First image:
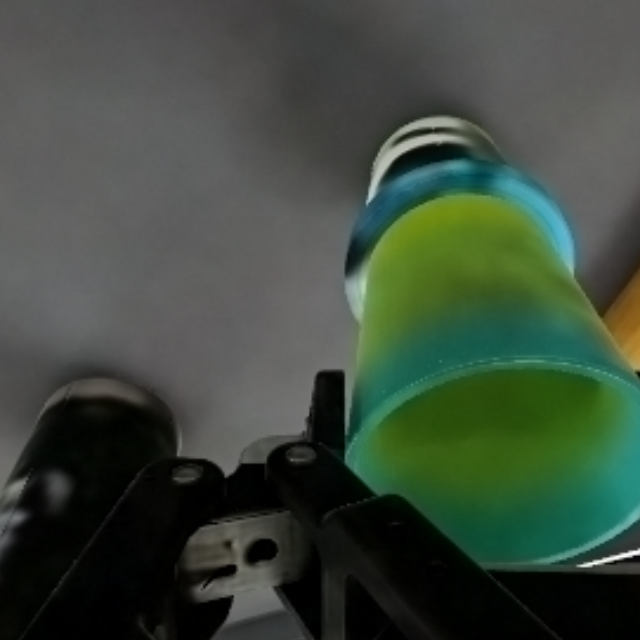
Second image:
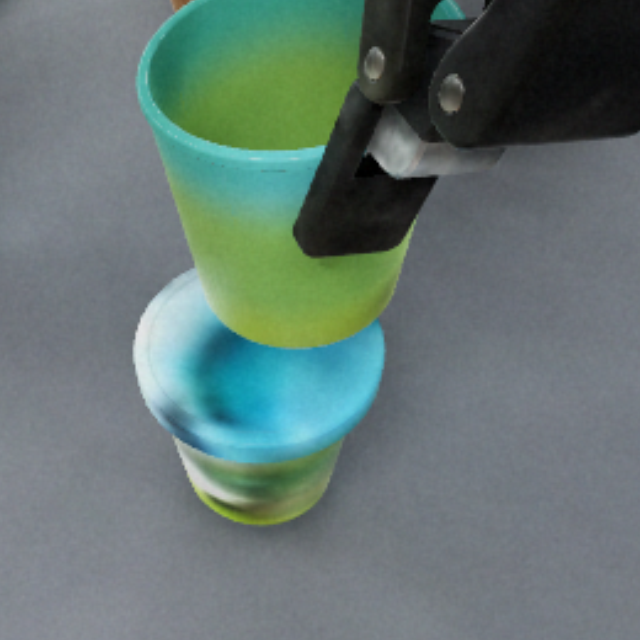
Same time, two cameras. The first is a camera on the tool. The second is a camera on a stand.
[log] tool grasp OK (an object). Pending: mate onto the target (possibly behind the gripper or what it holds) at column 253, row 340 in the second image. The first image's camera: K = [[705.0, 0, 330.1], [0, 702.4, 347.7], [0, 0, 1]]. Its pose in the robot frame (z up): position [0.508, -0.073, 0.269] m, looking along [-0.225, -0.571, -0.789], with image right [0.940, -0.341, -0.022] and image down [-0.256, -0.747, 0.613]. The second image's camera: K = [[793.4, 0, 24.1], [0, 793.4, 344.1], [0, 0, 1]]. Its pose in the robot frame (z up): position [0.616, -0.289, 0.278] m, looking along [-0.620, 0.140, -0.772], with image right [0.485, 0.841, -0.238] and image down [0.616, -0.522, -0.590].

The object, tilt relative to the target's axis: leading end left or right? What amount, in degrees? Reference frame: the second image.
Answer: Right, 2°
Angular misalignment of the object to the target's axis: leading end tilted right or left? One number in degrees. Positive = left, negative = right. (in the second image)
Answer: -2
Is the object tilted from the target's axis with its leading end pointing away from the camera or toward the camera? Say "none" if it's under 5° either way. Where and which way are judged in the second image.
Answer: none
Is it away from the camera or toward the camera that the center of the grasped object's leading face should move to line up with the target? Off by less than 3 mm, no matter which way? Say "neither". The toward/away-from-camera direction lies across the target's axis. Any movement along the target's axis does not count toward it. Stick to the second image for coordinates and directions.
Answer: Toward
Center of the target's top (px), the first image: [458, 279]
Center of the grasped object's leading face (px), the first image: [458, 272]
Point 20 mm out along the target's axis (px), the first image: [466, 316]
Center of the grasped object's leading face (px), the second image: [296, 278]
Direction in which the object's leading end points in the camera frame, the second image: [0.27, 0.57, 0.77]
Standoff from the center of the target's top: 18 mm
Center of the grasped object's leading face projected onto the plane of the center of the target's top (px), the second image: [294, 317]
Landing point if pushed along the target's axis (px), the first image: [450, 241]
